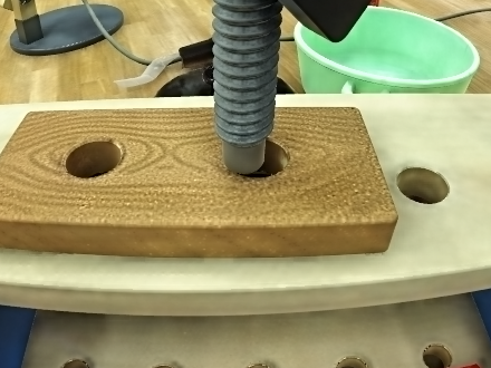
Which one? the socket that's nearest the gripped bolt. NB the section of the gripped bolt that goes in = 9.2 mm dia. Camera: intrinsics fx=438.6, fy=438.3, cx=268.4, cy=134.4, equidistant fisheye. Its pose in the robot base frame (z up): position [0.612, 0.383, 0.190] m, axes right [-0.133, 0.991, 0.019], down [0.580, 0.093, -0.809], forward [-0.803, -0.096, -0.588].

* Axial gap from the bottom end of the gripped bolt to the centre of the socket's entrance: 2 mm
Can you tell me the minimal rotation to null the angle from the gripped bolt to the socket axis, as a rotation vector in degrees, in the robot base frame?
[3, -5, 0]
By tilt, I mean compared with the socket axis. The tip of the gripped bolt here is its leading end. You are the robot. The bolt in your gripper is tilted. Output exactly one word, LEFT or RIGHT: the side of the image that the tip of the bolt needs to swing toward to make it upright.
RIGHT
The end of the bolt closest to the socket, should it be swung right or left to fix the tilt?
It should be swung right.
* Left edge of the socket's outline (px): (226, 156)
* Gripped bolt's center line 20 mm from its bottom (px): (245, 78)
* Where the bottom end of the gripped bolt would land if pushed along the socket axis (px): (243, 167)
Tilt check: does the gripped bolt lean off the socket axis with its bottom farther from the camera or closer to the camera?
Farther
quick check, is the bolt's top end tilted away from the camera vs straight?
no
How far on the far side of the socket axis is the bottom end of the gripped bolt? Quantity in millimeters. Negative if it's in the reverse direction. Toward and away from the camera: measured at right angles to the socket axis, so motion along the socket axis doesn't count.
-4
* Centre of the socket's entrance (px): (257, 155)
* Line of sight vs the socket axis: 51 degrees
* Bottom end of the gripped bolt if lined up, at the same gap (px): (257, 148)
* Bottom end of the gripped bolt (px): (243, 160)
